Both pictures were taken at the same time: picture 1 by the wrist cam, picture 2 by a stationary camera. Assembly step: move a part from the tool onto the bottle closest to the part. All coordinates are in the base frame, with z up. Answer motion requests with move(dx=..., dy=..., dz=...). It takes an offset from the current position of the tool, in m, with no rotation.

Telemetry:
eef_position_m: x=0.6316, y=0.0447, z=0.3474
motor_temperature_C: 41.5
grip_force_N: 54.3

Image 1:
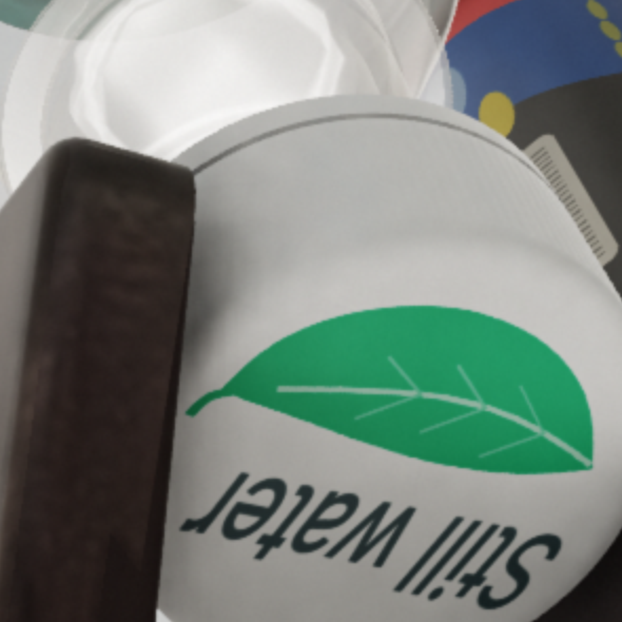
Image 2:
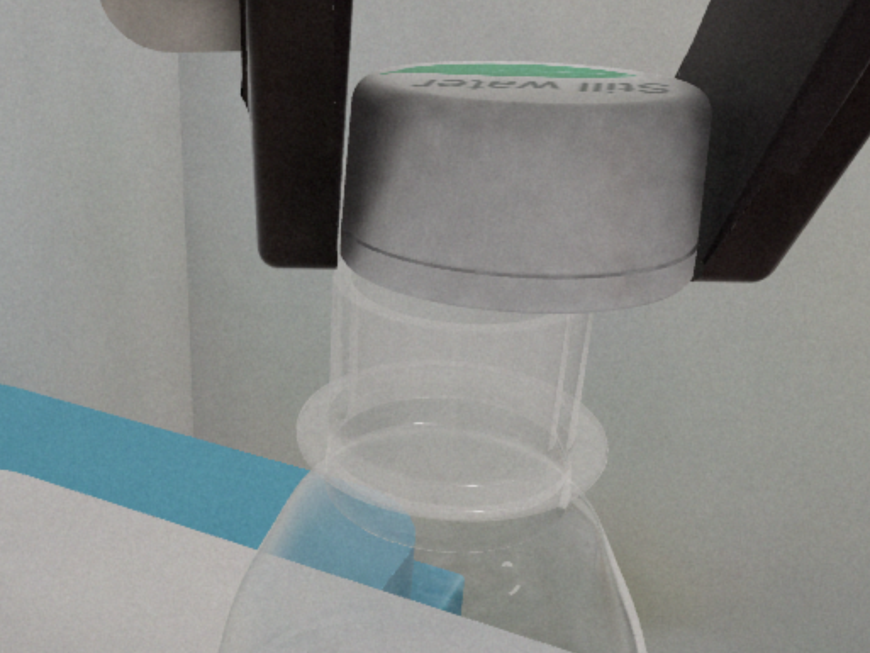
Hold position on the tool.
move(dx=0.0000, dy=0.0000, dz=0.0000)
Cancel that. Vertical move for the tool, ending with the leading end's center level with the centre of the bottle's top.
move(dx=0.0000, dy=0.0000, dz=-0.0026)
